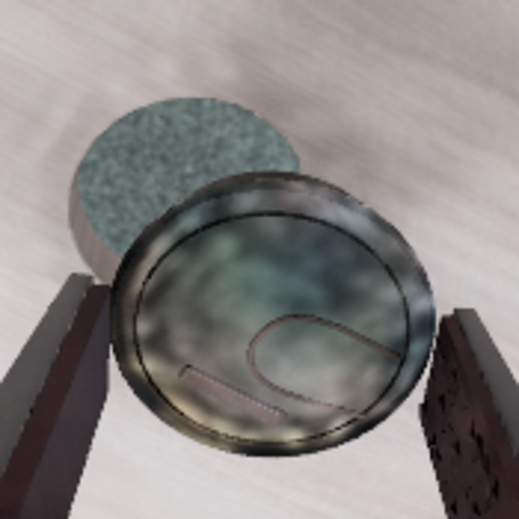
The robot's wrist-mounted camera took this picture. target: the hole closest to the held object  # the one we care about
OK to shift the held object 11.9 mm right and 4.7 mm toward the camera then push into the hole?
Not yet. That move goes the wrong way. Swing the held object's rear end 7° right, pivoting on its leading end. Shift the held object 11.9 mm left and 4.7 mm toward the camera. Then slide it straight in.
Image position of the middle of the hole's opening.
(191, 214)
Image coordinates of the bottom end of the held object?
(270, 290)
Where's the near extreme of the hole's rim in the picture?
(175, 98)
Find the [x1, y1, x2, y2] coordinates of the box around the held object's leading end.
[141, 170, 400, 394]
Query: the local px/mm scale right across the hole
5.5
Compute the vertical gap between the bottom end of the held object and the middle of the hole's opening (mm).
22.5 mm
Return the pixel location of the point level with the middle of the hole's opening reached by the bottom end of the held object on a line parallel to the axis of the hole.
(258, 229)
